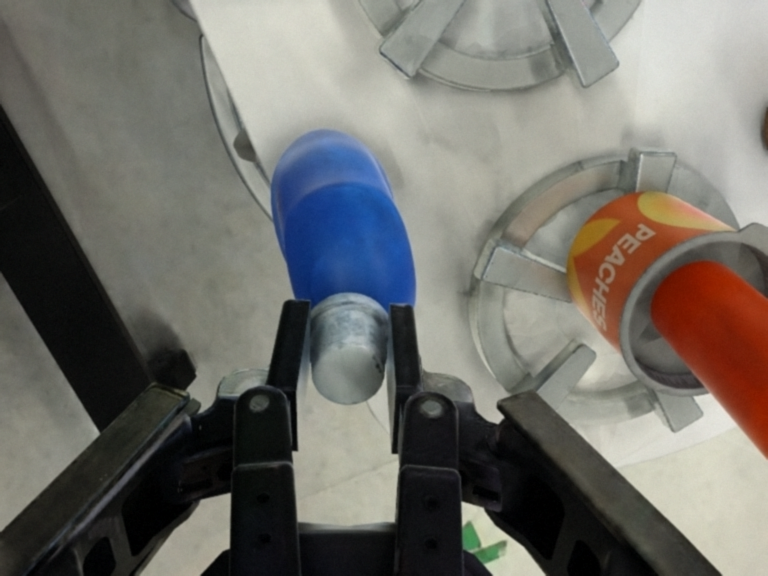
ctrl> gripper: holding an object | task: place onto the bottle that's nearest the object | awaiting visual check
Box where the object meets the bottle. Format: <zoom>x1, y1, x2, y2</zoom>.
<zoom>280, 260, 430, 410</zoom>
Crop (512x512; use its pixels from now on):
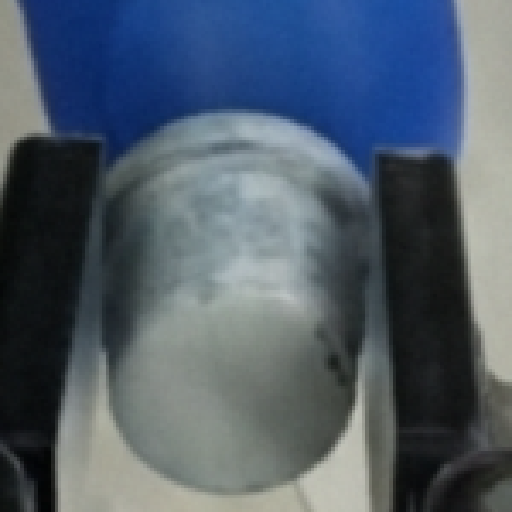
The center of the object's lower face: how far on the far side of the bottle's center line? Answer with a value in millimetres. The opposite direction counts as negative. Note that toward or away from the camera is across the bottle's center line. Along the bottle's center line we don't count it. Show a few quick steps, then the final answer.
Leading end at [233, 243], bottle at [275, 144]
Gap along the axis ≈ 4.9 mm
Pushed straight on, it lands at [228, 221]
Its miss has a component of 63.2 px away from the camera
Scale that way ≈ 10.69 px/mm
Offset = 63.2 / 10.69 = 5.9 mm
So: +5.9
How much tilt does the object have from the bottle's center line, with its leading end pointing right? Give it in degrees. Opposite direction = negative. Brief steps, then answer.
Leading end at [233, 243]
20 mm back along its center line: [232, 365]
If it were straight, that would be at [256, 342]
The difference has a component of 28.8 px left
At about 12.85 px/mm, that's 28.8 / 12.85 = 2.2 mm
Its tail end leans asin(2.2 / 20) = 6° that way, so its leading end points right
So: +6
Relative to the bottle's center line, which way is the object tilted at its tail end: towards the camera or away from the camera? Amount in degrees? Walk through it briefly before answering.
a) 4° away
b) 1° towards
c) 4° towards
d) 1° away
Leading end at [233, 243]
20 mm back along its center line: [232, 365]
If it were straight, that would be at [256, 342]
The difference has a component of 17.2 px away from the camera
At about 11.6 px/mm, that's 17.2 / 11.6 = 1.5 mm
Its tail end leans asin(1.5 / 20) = 4° that way, so its leading end points towards the camera
So: a
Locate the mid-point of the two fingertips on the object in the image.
[235, 236]
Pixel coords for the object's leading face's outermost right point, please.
[379, 213]
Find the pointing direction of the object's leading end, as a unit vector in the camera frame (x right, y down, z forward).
[-0.04, -0.42, 0.91]
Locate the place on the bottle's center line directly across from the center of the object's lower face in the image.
[281, 164]
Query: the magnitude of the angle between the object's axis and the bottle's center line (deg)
8°
